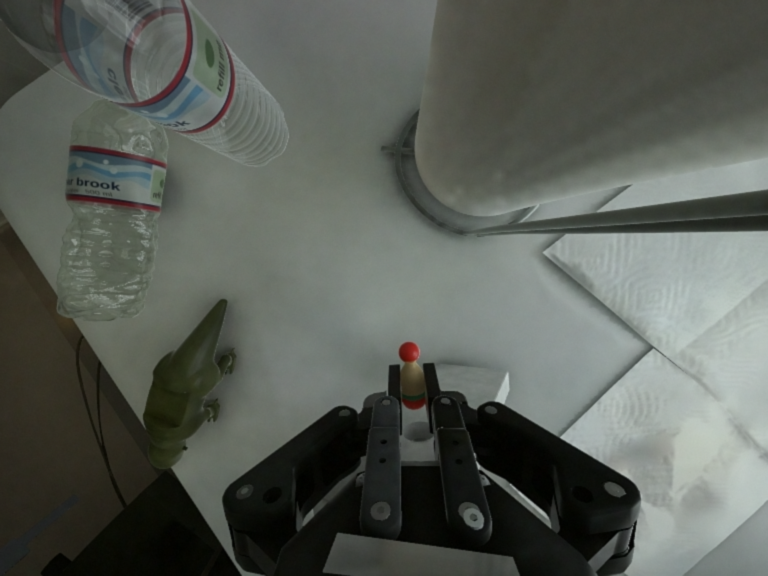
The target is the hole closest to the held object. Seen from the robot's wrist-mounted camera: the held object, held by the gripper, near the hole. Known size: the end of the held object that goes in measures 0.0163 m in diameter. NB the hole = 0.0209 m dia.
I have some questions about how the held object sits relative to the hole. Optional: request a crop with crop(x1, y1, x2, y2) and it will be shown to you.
crop(310, 310, 520, 520)
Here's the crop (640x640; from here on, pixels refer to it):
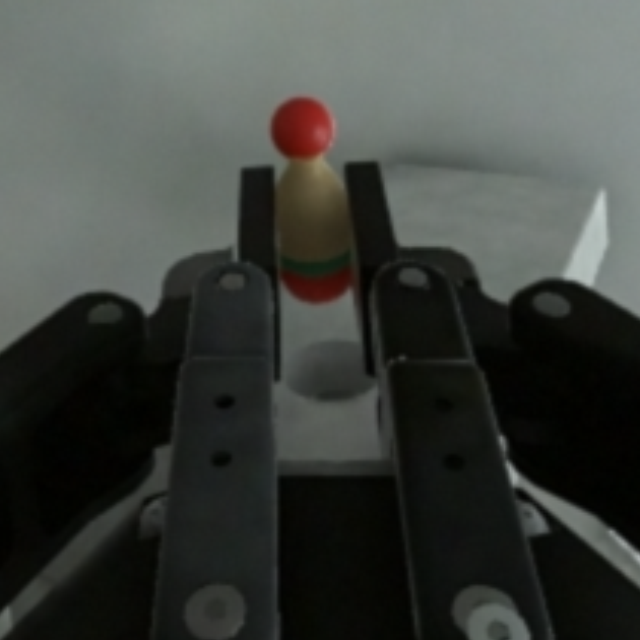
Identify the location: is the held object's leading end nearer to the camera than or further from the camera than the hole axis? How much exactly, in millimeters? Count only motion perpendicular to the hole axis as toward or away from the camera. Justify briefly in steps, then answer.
Leading end at (318, 285), hole at (332, 369)
Gap along the axis ≈ 23.0 mm
Pushed straight in, it lands at (330, 394)
Its miss has a component of 25.0 px nearer to the camera
Scale that way ≈ 3.06 px/mm
Offset = 25.0 / 3.06 = 8.2 mm
Answer: 8.2 mm nearer
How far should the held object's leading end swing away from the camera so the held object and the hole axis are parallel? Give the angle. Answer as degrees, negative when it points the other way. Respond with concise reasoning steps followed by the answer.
Leading end at (318, 285)
30 mm back along its center line: (304, 147)
If it were straight, that would be at (301, 137)
The difference has a component of 8.1 px nearer to the camera
At about 1.96 px/mm, that's 8.1 / 1.96 = 4.1 mm
Its rear end leans asin(4.1 / 30) = 8° that way, so its leading end points further from the camera
Answer: -8
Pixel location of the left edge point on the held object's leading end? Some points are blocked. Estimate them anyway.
(284, 288)
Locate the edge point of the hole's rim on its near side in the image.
(336, 401)
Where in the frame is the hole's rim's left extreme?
(281, 373)
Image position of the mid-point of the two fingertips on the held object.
(311, 204)
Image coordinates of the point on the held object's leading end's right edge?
(352, 282)
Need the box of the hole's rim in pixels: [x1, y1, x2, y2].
[282, 339, 384, 401]
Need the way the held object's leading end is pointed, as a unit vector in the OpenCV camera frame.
[0.11, 0.95, 0.28]
